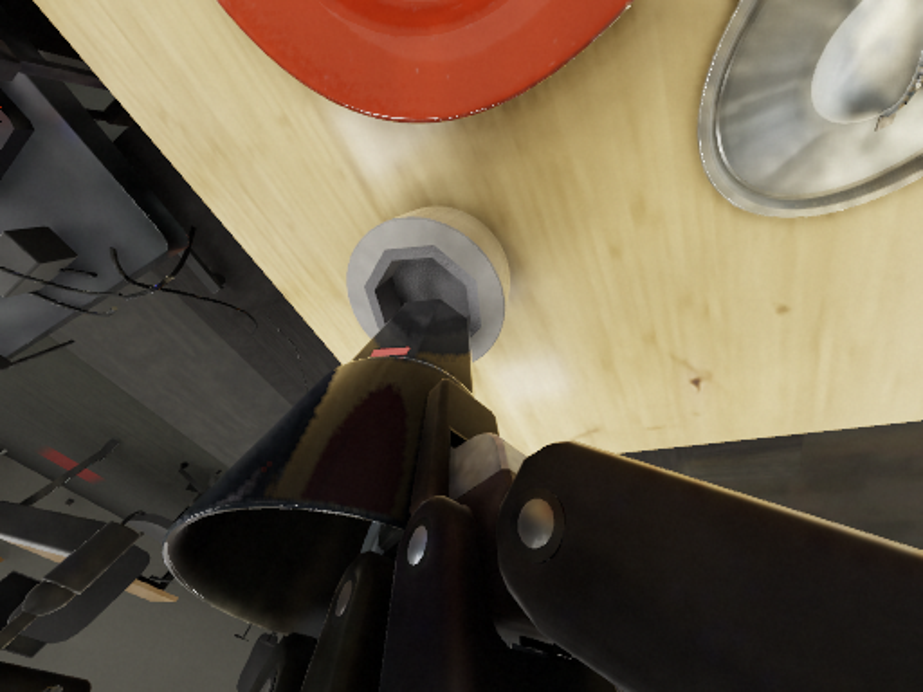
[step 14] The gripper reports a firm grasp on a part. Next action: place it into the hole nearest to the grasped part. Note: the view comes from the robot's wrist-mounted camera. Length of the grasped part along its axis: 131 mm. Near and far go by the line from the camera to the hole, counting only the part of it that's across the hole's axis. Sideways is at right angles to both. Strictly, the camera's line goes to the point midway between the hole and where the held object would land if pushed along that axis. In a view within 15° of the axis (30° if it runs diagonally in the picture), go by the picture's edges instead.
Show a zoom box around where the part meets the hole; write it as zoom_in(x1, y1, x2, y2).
zoom_in(210, 260, 620, 670)
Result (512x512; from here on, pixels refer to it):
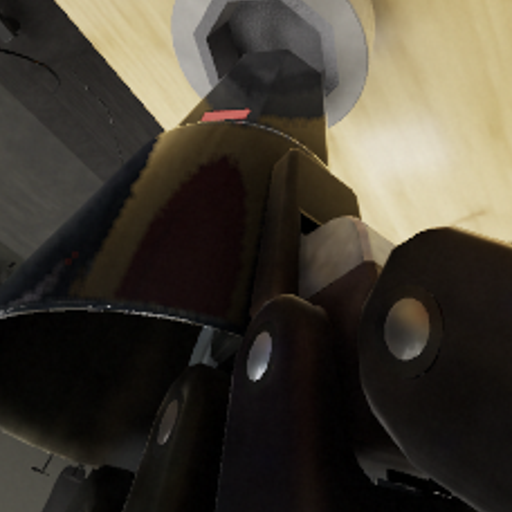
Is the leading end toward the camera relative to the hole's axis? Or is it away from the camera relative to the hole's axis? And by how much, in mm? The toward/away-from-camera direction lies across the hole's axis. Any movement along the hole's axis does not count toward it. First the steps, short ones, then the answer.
Leading end at (276, 96), hole at (265, 59)
Gap along the axis ≈ 5.3 mm
Pushed straight in, it lands at (279, 91)
Its miss has a component of 19.2 px away from the camera
Scale that way ≈ 1.58 px/mm
Offset = 19.2 / 1.58 = 12.2 mm
=> away, 12.2 mm
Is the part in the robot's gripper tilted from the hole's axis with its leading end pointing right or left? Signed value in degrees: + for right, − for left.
-5
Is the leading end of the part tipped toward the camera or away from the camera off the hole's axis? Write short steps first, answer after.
Leading end at (276, 96)
50 mm back along its center line: (256, 155)
If it were straight, that would be at (238, 160)
The difference has a component of 12.7 px toward the camera
At about 1.73 px/mm, that's 12.7 / 1.73 = 7.3 mm
Its tail end leans asin(7.3 / 50) = 8° that way, so its leading end points away from the camera
=> away
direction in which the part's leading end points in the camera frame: [0.06, -0.49, 0.87]
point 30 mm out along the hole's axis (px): (243, 88)
